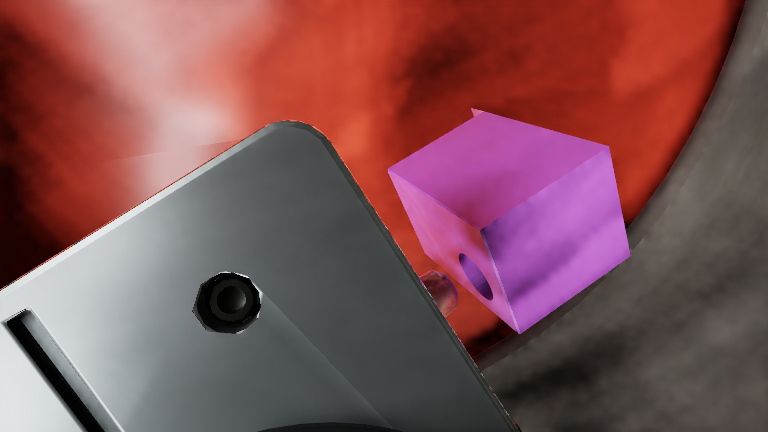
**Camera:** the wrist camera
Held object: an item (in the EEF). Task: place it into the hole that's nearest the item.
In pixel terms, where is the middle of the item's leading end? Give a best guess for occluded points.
(452, 283)

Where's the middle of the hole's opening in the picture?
(475, 276)

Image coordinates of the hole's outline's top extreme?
(459, 253)

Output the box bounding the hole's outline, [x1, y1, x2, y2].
[458, 253, 493, 300]

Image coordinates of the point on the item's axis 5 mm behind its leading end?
(438, 292)

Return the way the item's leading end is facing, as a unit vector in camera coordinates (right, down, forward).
[0.84, -0.52, 0.16]

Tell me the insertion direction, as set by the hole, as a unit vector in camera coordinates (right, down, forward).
[0.84, -0.52, 0.18]

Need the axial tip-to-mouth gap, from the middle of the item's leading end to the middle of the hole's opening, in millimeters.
7.7

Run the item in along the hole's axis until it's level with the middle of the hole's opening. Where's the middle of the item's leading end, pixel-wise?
(472, 269)

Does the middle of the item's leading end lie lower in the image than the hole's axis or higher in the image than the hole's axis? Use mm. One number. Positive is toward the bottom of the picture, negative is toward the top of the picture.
-2.2

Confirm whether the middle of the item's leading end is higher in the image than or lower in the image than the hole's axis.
higher

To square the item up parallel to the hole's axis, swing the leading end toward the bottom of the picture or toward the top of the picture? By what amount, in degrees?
0.1° down

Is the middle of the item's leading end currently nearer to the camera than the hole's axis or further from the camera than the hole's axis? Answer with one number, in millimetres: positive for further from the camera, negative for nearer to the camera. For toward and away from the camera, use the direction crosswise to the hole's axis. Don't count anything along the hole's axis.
-2.1

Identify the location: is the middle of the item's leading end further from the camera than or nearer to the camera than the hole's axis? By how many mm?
2.1 mm nearer
